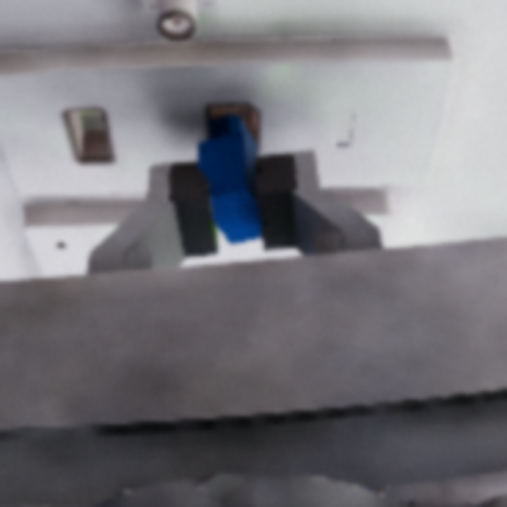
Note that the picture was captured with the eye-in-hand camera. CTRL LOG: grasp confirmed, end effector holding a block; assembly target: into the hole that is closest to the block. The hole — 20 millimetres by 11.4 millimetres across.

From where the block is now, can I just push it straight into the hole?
Not yet. Roll the block 19° clockwise, as seen from its rear end. Then push it straight in.
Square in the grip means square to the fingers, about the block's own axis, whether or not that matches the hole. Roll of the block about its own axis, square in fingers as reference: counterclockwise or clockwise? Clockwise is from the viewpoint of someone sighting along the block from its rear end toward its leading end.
counterclockwise
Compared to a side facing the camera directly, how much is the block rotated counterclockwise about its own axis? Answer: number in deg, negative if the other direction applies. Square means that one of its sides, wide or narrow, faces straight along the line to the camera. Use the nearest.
19
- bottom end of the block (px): [234, 135]
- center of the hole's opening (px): [234, 132]
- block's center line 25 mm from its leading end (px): [239, 215]
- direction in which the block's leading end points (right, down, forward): [-0.06, -0.82, 0.57]
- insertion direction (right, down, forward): [-0.04, -0.82, 0.57]
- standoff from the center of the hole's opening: 0 mm
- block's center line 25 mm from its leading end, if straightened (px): [236, 216]
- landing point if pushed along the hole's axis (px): [234, 133]
